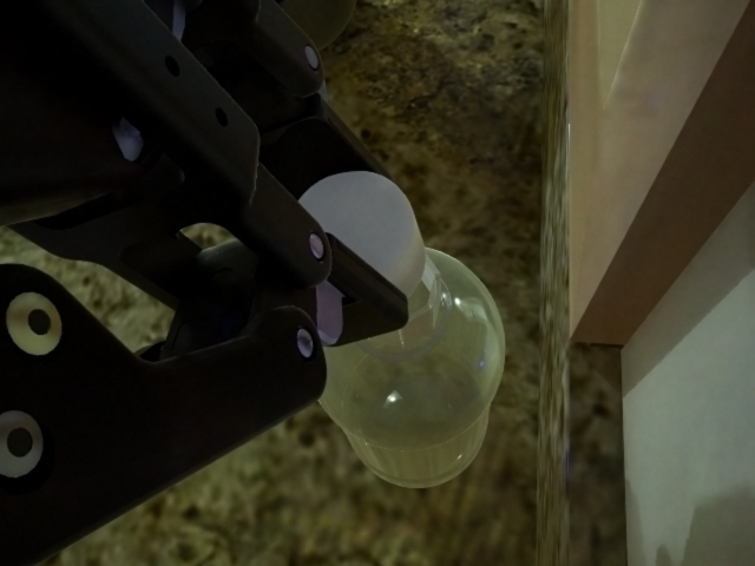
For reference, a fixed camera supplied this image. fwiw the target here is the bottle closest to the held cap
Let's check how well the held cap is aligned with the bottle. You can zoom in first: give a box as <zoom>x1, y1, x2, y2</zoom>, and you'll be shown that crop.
<zoom>270, 140, 520, 390</zoom>
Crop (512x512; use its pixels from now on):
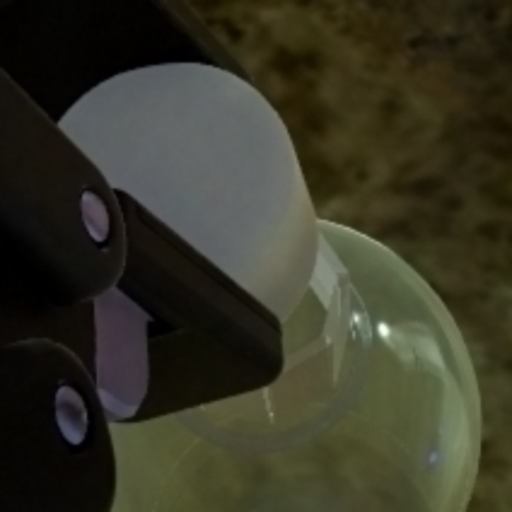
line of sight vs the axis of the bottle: 24 deg
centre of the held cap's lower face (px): (196, 247)
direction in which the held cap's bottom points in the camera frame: [0.19, 0.39, 0.90]
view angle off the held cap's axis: 27 deg
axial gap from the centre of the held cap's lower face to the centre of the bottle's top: 4.0 mm
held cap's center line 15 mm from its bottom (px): (167, 187)
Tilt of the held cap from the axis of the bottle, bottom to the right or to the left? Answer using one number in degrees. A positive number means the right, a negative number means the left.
+5
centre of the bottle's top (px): (250, 290)
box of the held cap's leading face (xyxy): [77, 139, 318, 363]
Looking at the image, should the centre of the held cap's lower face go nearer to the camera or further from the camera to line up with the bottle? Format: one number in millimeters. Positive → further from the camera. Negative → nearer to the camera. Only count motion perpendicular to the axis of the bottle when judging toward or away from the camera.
-4.8
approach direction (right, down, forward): [0.09, 0.39, 0.92]
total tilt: 6 deg
